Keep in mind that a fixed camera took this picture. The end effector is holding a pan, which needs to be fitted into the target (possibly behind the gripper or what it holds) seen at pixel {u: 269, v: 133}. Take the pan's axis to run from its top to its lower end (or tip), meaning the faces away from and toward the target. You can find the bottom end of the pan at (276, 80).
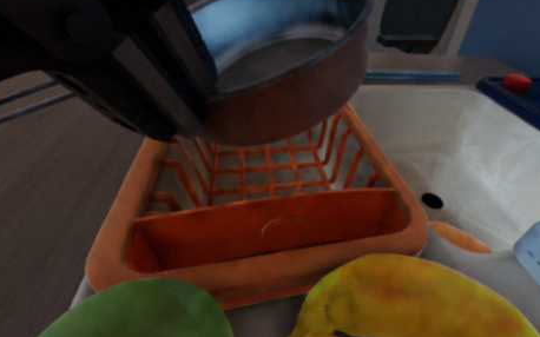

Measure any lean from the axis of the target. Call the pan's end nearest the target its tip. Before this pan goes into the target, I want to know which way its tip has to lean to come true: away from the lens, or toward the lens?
Toward the lens

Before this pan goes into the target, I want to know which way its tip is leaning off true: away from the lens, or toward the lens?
Away from the lens

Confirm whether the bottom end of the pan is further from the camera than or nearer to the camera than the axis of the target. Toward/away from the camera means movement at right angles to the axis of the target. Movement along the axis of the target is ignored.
Further

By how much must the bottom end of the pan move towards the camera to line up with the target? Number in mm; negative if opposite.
2.7

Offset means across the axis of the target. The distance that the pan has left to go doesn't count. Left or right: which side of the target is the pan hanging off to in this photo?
right

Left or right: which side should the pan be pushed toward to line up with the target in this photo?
left

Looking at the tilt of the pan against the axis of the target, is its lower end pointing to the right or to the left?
Right

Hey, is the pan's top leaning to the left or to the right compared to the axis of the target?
Left
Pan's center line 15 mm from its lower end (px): (263, 51)
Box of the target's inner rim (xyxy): [105, 79, 422, 281]
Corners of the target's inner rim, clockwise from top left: (183, 79), (328, 80), (422, 228), (105, 281)
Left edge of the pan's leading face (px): (193, 104)
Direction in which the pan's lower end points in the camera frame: [0.22, 0.60, 0.77]
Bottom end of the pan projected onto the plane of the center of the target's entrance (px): (276, 131)
